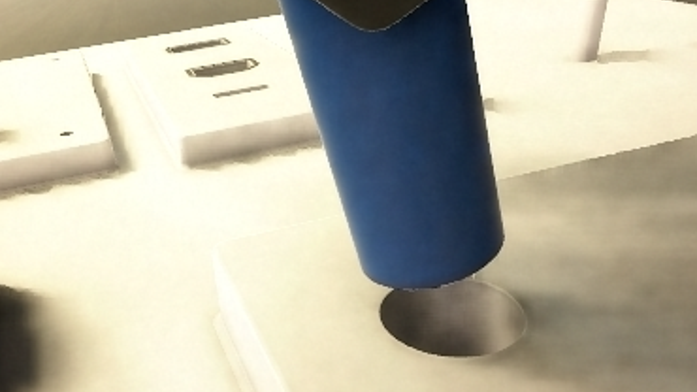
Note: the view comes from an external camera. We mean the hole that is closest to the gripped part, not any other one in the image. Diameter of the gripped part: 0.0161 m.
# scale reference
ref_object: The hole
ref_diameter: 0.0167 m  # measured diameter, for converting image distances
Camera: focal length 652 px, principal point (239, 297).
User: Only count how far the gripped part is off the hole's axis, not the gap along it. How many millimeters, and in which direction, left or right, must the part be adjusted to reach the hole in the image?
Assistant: 3 mm, right
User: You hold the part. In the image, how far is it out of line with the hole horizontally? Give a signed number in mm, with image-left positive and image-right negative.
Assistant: +3 mm
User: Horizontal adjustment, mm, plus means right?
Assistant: 3 mm
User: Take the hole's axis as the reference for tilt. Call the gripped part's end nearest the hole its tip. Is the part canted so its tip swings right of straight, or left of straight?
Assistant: Right
